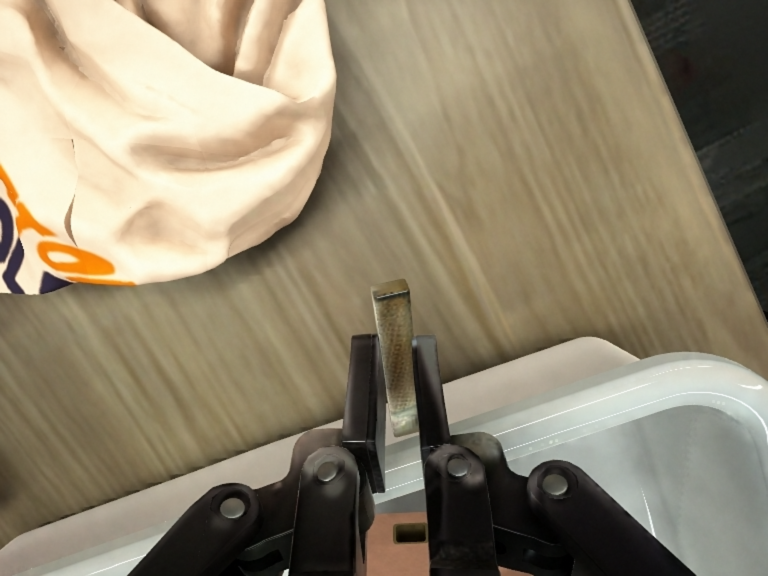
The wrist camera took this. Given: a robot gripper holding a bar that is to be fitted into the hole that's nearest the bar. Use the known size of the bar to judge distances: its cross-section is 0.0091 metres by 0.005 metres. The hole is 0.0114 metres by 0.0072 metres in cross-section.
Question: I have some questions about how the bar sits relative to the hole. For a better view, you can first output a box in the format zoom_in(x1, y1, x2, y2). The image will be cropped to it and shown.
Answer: zoom_in(250, 280, 530, 560)
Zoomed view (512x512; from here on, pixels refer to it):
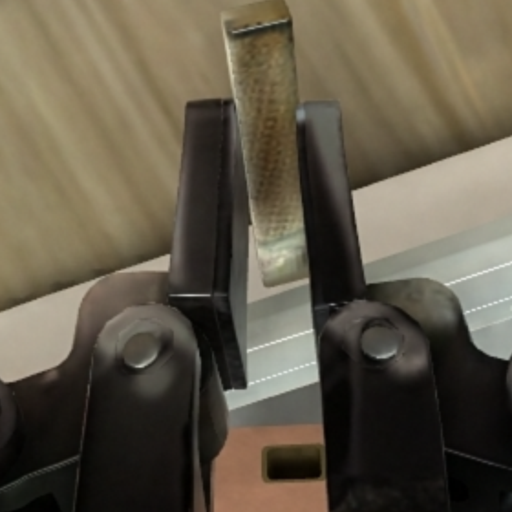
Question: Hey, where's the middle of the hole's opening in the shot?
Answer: (293,463)
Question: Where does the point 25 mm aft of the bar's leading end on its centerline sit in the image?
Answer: (275,180)
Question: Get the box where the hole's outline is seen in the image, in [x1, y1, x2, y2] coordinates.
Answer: [266, 446, 322, 480]
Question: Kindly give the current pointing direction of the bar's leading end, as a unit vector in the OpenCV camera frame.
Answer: [0.10, 0.75, 0.66]
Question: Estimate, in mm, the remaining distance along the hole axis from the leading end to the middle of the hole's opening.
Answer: 60.1 mm
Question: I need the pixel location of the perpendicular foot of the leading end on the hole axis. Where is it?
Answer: (275,262)
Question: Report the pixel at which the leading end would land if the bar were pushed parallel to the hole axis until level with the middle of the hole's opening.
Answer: (303,473)
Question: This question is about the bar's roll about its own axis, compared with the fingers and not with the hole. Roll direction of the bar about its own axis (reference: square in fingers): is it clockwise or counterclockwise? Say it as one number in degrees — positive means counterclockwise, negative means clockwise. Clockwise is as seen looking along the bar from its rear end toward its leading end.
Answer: +14
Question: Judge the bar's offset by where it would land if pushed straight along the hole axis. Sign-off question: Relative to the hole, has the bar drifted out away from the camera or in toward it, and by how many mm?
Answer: In toward the camera, 2.4 mm
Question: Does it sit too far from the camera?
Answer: No.
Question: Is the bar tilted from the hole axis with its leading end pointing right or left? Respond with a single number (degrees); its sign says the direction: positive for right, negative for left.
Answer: +1
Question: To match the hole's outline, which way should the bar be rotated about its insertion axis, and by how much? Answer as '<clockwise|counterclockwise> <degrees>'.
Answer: clockwise 13
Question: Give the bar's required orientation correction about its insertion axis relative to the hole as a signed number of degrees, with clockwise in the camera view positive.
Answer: 13°
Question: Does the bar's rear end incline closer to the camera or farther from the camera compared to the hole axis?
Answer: Closer
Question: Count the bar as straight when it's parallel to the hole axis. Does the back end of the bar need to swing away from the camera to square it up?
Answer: Yes
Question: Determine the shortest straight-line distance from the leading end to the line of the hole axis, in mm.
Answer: 3.0
